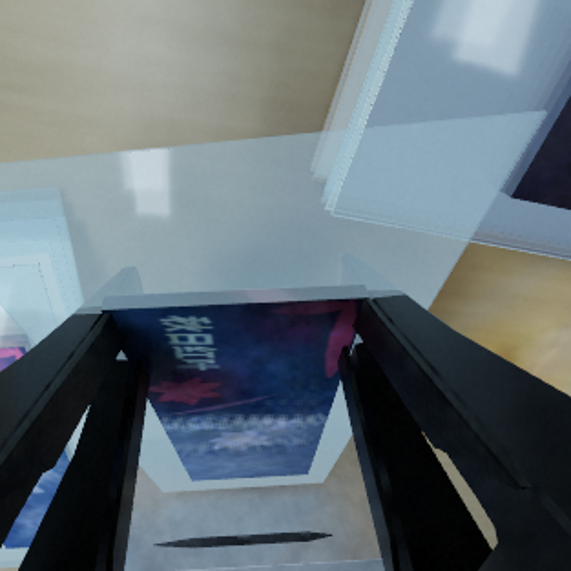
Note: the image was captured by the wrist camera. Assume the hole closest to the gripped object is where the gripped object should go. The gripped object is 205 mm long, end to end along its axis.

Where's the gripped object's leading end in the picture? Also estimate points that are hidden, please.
(243, 487)
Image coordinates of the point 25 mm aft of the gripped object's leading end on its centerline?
(242, 475)
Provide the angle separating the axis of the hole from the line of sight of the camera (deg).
23
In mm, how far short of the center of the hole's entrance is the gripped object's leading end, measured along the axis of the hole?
1.5 mm
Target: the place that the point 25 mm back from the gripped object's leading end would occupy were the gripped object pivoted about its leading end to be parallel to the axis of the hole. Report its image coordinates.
(242, 454)
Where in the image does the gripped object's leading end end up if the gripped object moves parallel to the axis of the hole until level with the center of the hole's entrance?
(243, 489)
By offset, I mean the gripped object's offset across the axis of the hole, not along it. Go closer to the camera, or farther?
Closer.
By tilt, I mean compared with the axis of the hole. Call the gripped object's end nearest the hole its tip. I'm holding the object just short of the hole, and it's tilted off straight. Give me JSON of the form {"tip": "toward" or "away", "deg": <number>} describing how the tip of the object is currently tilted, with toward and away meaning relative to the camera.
{"tip": "away", "deg": 18}
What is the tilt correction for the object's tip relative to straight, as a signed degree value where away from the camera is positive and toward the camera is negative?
-18°
